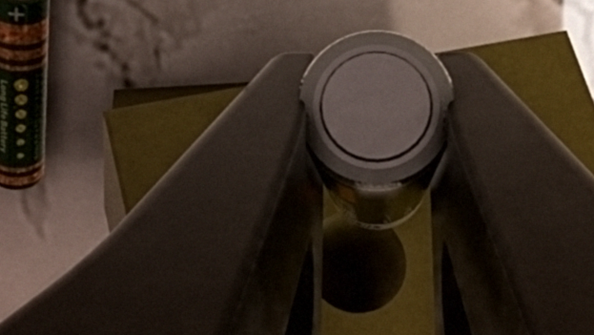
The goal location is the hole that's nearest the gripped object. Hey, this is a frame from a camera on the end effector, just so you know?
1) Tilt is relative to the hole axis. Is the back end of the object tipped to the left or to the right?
left
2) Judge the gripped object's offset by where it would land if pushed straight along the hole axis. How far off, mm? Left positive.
3.1 mm
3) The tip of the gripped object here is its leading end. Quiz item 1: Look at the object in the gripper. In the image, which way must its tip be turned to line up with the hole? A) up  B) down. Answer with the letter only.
B
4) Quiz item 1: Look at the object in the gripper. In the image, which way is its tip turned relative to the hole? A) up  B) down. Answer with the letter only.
A
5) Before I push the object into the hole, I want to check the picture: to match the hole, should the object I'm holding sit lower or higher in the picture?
lower
